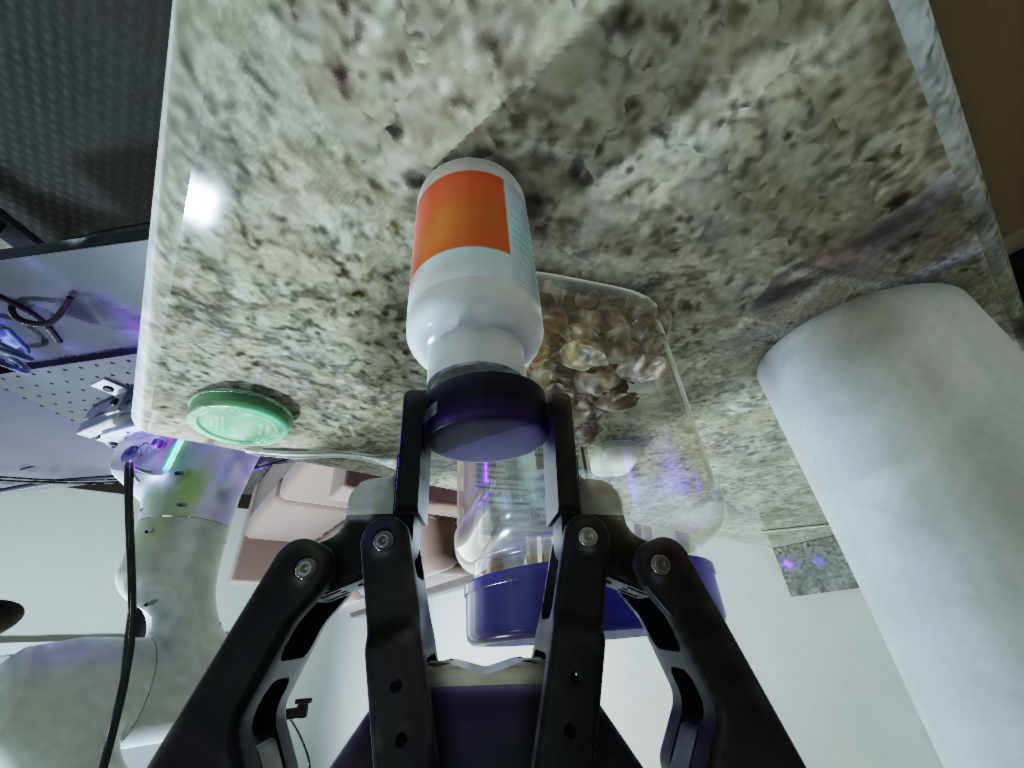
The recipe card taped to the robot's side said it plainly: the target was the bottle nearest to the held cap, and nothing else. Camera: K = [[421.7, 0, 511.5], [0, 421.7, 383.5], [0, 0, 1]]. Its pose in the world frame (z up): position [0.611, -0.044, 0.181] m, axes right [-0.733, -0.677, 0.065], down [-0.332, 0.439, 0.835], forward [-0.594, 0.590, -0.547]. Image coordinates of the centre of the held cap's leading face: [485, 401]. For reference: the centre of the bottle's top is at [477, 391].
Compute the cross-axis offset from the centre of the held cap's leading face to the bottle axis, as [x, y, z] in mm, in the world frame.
[2.1, 1.9, 0.0]
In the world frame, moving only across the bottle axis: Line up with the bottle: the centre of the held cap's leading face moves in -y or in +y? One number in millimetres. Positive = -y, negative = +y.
-1.9
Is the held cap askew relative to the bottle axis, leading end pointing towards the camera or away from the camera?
towards
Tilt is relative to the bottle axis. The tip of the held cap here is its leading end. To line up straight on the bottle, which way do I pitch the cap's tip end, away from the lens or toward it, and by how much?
Away from the lens, 3.4°
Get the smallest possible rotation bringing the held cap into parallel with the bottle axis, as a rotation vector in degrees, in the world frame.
[2, 3, 0]
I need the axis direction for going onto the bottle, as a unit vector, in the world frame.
[0.00, 0.00, -1.00]
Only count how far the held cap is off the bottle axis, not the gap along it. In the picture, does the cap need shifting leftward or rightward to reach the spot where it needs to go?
It needs shifting leftward.
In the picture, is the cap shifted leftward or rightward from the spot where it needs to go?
It's shifted rightward.
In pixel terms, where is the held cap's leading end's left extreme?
[425, 403]
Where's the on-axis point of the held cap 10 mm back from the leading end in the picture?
[487, 428]
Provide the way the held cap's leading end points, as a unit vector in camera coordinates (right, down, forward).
[-0.07, -0.87, 0.50]
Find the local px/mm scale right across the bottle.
2.9
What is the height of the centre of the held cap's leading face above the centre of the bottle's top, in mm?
4.2 mm
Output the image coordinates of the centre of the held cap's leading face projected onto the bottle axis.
[477, 401]
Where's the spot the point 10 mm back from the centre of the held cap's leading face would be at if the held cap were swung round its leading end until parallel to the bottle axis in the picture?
[486, 427]
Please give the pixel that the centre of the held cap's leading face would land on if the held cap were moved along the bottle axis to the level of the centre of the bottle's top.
[485, 390]
